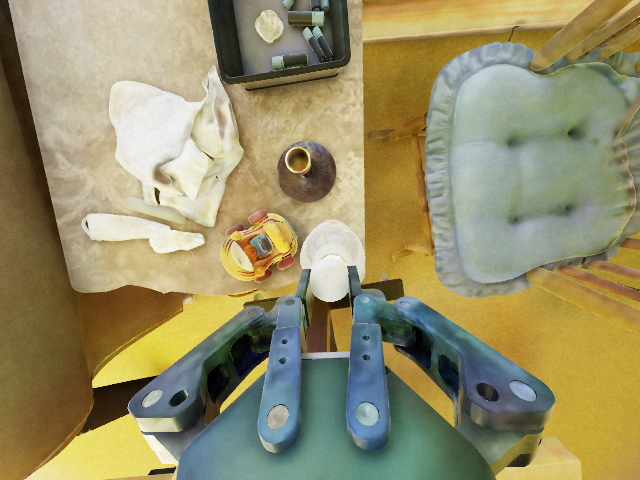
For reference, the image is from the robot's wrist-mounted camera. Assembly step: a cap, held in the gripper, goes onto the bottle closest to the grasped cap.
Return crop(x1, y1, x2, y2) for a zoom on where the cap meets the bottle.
crop(280, 210, 380, 310)
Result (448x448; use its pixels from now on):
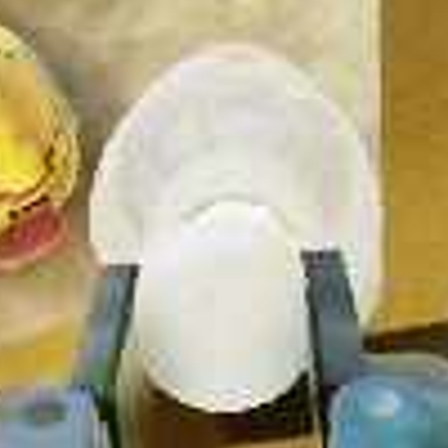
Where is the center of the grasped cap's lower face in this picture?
(224,301)
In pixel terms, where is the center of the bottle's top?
(234,272)
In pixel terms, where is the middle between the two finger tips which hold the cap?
(226,313)
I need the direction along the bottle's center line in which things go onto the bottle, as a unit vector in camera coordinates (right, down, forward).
[0.05, -0.14, 0.99]
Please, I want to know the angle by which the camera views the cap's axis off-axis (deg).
23
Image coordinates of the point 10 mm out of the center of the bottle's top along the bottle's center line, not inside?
(235,289)
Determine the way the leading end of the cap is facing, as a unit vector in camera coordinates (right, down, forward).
[0.05, -0.23, 0.97]
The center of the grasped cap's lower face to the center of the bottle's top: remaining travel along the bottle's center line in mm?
Hard to tell at this size: probably 5 to 24 mm. A closer look would help.
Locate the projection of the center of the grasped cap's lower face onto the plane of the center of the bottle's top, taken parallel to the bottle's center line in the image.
(224,273)
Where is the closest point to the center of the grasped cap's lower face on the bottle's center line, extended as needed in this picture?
(235,301)
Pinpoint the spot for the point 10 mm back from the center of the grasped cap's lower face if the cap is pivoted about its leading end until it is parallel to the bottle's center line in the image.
(223,322)
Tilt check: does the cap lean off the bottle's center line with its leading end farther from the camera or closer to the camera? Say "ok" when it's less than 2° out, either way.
Closer
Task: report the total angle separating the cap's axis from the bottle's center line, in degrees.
5
